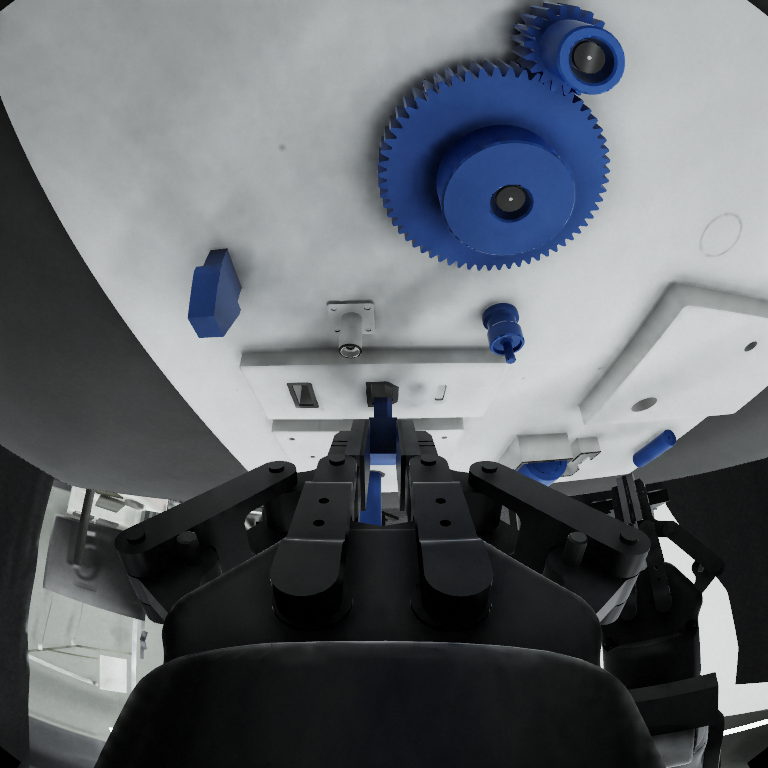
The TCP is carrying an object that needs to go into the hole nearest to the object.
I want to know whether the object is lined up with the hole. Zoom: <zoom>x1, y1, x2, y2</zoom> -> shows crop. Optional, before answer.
<zoom>320, 350, 430, 460</zoom>
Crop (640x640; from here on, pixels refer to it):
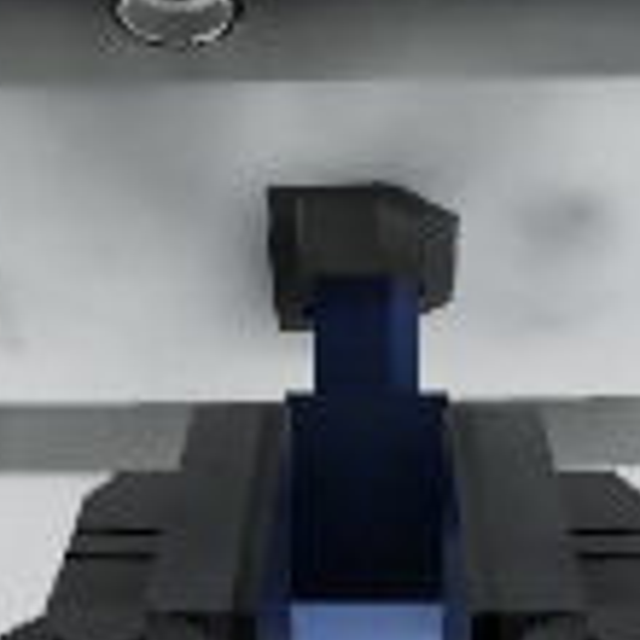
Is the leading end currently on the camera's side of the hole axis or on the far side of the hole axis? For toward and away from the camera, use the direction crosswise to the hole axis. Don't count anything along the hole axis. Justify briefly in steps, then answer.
Leading end at (366, 315), hole at (362, 262)
Gap along the axis ≈ 4.0 mm
Pushed straight in, it lands at (365, 272)
Its miss has a component of 10.2 px away from the camera
Scale that way ≈ 6.21 px/mm
Offset = 10.2 / 6.21 = 1.6 mm
Answer: Far side
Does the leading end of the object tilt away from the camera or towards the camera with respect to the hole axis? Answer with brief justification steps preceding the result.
Leading end at (366, 315)
20 mm back along its center line: (366, 556)
If it were straight, that would be at (370, 546)
The difference has a component of 11.5 px away from the camera
At about 5.04 px/mm, that's 11.5 / 5.04 = 2.3 mm
Its back end leans asin(2.3 / 20) = 7° that way, so its leading end points towards the camera
Answer: Towards
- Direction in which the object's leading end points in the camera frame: [0.00, -0.90, 0.43]
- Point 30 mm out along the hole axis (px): (367, 612)
